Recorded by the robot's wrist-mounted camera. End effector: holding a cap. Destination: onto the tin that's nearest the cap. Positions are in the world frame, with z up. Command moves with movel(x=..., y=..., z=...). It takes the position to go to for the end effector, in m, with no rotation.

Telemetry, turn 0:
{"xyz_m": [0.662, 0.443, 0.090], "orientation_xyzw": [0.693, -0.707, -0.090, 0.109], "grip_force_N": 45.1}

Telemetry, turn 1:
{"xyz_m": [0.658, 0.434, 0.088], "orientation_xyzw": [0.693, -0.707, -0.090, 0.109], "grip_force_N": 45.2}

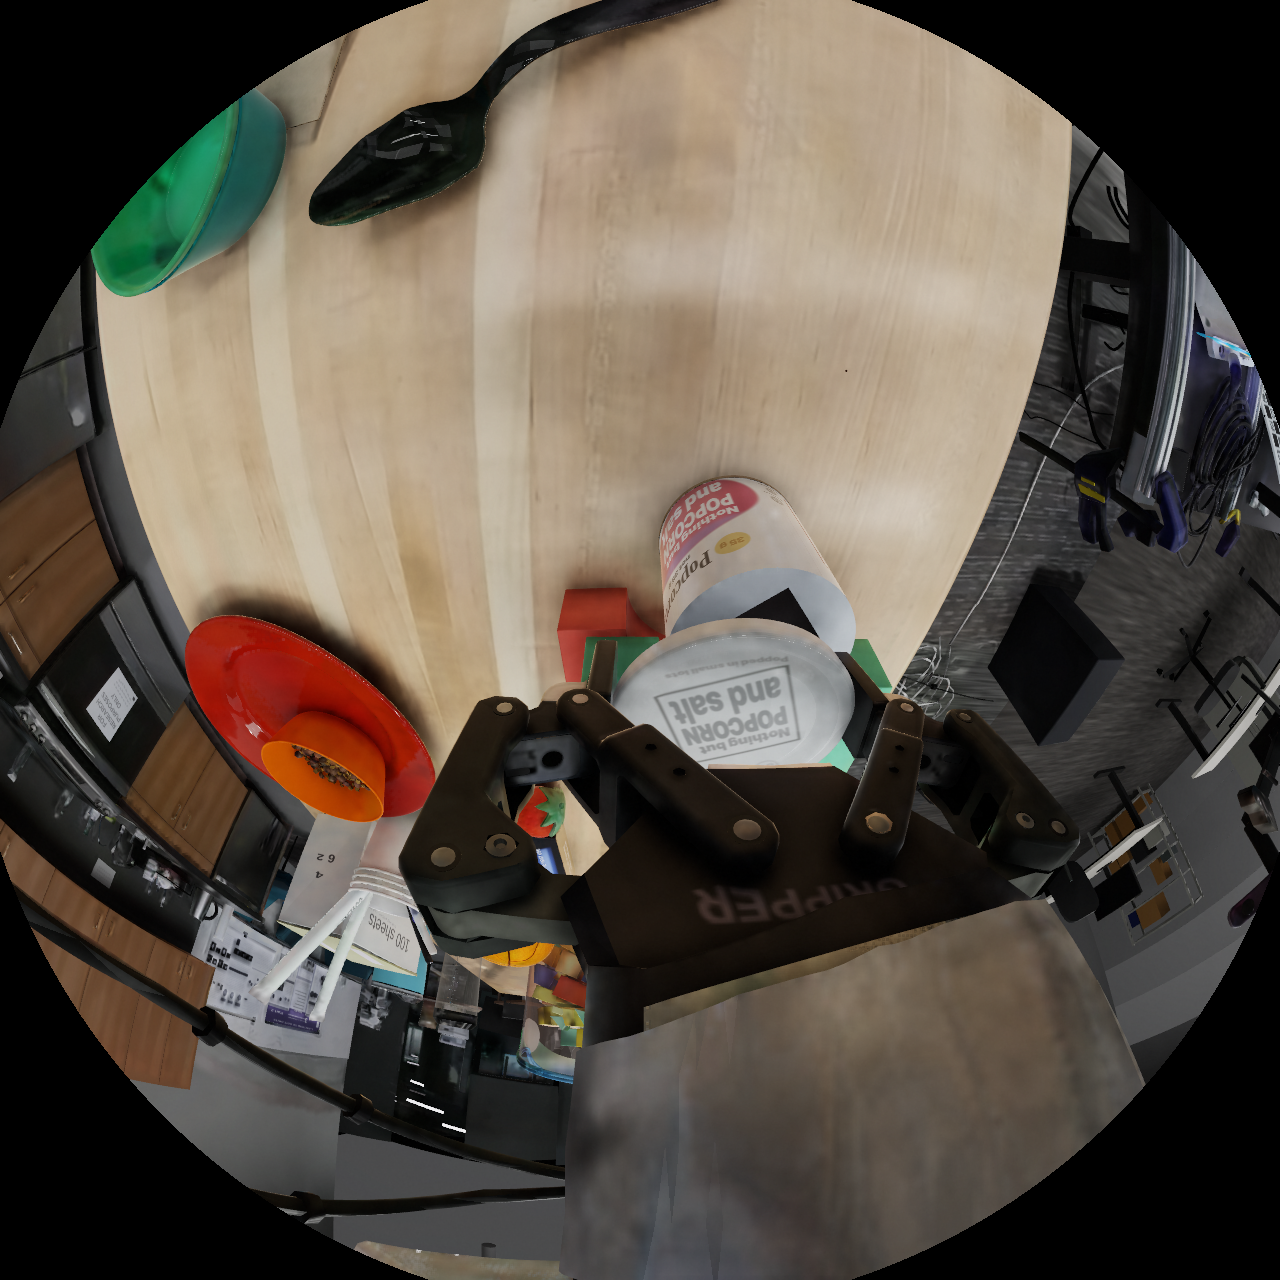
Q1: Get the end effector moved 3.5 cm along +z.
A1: movel(x=0.658, y=0.434, z=0.123)
